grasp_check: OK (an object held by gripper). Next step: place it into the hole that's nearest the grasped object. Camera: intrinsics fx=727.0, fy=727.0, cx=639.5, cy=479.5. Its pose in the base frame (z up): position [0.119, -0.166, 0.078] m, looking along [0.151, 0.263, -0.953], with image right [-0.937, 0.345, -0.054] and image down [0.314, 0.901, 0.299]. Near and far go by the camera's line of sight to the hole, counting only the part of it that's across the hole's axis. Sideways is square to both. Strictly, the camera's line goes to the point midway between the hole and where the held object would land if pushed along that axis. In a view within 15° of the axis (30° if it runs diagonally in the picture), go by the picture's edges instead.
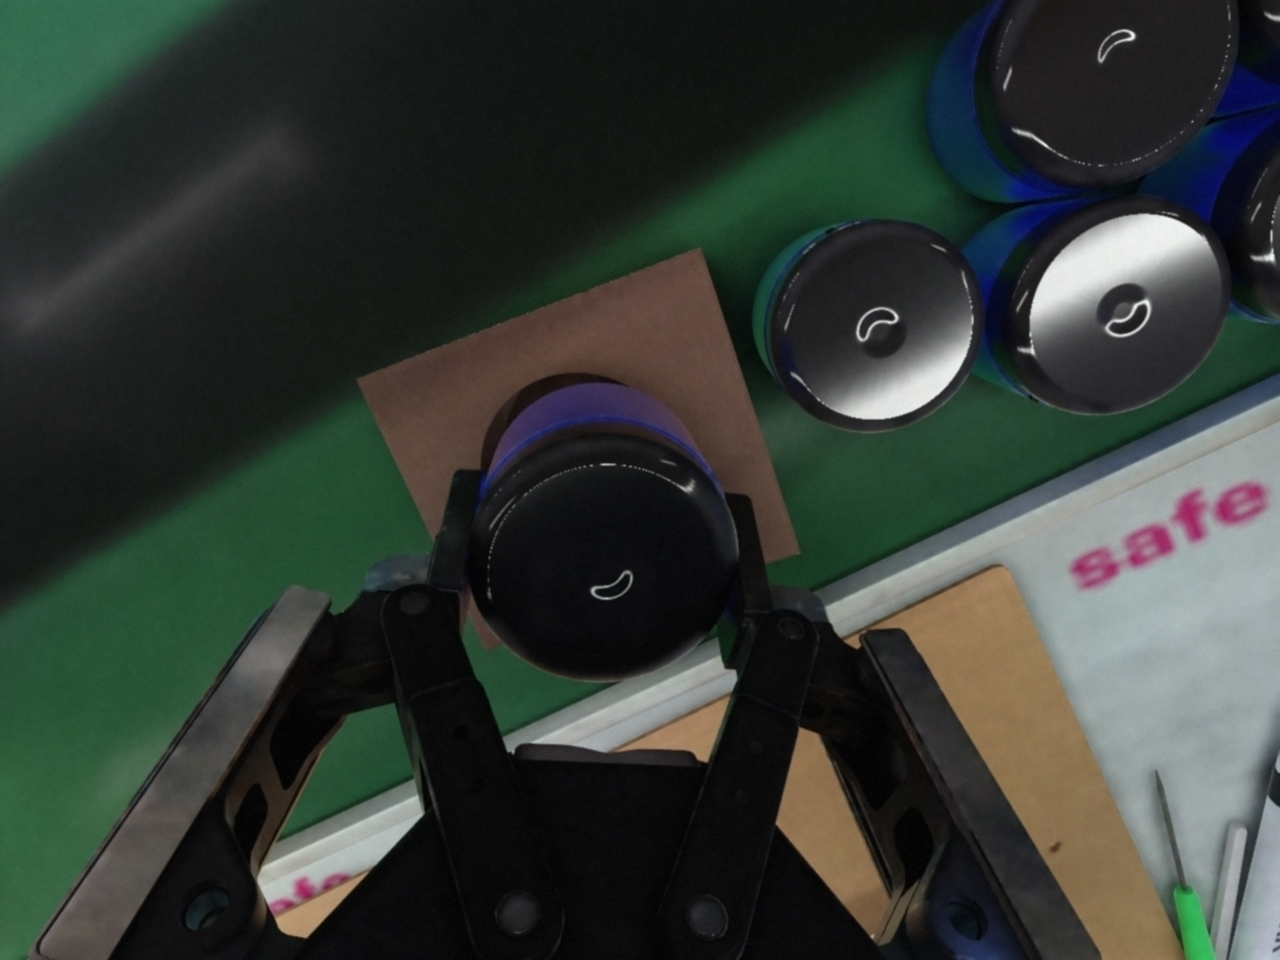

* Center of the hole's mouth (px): (579, 472)

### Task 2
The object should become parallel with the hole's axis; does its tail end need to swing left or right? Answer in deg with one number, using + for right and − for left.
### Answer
-8

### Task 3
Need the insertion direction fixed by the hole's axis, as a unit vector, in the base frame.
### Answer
[0.00, 0.00, -1.00]

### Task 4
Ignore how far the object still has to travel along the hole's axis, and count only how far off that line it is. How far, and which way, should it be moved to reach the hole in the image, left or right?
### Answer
6 mm left

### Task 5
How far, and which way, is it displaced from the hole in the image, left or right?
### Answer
6 mm right
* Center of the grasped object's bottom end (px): (597, 487)

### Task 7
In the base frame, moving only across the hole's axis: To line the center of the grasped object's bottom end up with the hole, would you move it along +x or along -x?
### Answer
+x

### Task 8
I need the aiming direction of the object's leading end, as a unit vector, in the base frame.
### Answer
[0.12, -0.08, -0.99]

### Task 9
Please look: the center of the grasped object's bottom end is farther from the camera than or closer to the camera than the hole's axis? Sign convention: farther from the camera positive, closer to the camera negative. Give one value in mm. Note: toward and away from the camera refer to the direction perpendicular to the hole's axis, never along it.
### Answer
-3

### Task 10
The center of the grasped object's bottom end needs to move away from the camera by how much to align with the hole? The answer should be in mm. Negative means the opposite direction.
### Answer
3
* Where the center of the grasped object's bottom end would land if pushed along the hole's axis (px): (603, 471)
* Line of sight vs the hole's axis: 19°

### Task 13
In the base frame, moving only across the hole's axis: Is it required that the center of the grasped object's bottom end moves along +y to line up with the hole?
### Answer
No

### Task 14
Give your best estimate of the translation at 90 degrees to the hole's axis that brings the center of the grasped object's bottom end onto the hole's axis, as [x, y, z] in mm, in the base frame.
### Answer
[6.9, -1.9, 0.0]
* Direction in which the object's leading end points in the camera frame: [-0.09, -0.33, 0.94]
